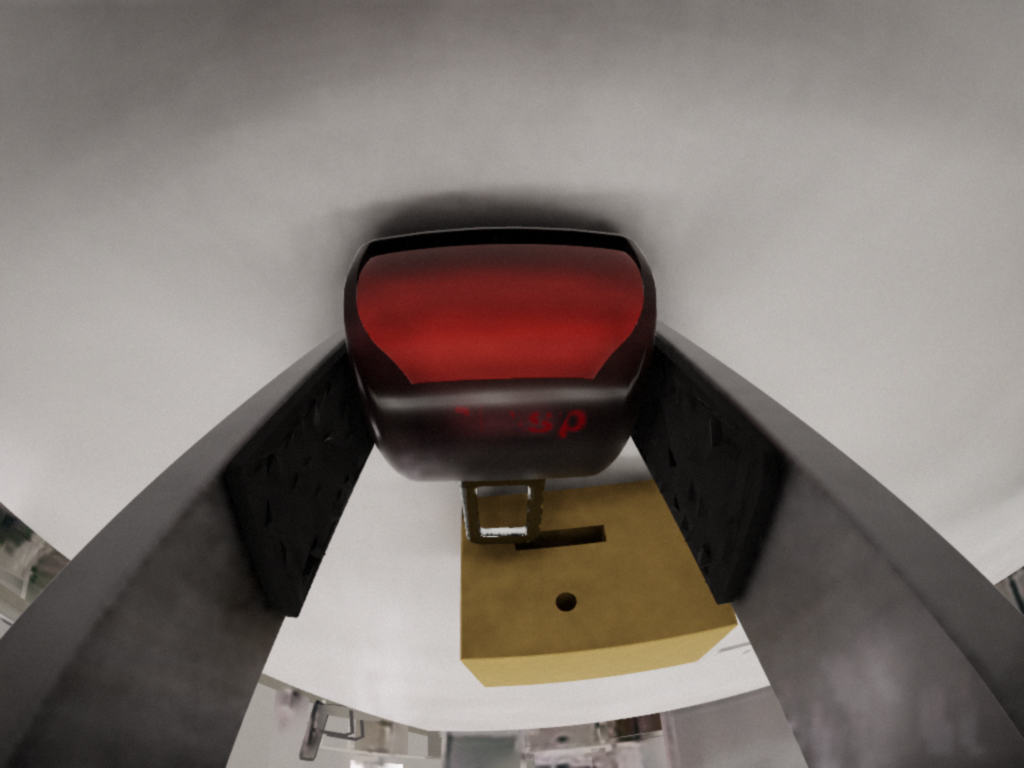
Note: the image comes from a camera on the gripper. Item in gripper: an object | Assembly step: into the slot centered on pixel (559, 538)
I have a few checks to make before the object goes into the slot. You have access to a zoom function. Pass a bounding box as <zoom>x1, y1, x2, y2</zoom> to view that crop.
<zoom>330, 220, 670, 560</zoom>
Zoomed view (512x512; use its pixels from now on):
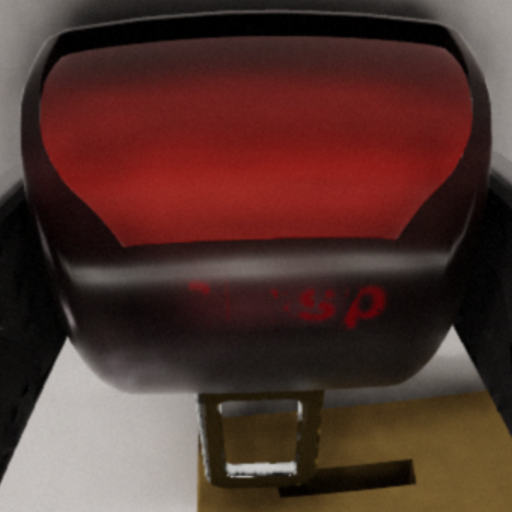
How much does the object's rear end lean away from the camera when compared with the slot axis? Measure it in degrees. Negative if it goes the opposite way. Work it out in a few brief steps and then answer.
If it were straight, the object would be seen about 28° from end-on
It's seen about 30° from end-on
Its rear end leans 30 - 28 = 2° away from the camera, so its leading end points towards the camera
Final answer: 2
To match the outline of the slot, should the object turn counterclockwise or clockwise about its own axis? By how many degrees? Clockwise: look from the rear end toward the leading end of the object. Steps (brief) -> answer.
Across its leading end, its midline runs from [213, 483] to [309, 480]
Matched to the slot, that would run from [213, 483] to [309, 480]
So it's rolled about 0°
Final answer: 0°
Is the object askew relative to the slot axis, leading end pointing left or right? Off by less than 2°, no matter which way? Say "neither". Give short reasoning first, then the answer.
Leading end at [261, 482]
50 mm back along its center line: [258, 298]
If it were straight, that would be at [222, 313]
The difference has a component of 36.2 px right
At about 7.37 px/mm, that's 36.2 / 7.37 = 4.9 mm
Its rear end leans asin(4.9 / 50) = 6° that way, so its leading end points left
Final answer: Left
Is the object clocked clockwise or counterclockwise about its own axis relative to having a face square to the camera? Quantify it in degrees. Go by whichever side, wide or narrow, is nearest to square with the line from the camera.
Counterclockwise, 1°
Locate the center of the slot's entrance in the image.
[345, 478]
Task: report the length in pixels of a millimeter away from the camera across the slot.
4.6
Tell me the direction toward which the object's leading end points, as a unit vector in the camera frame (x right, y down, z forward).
[-0.01, 0.75, 0.66]
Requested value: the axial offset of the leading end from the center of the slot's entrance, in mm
1.5 mm
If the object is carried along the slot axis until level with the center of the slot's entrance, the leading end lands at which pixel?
[262, 485]
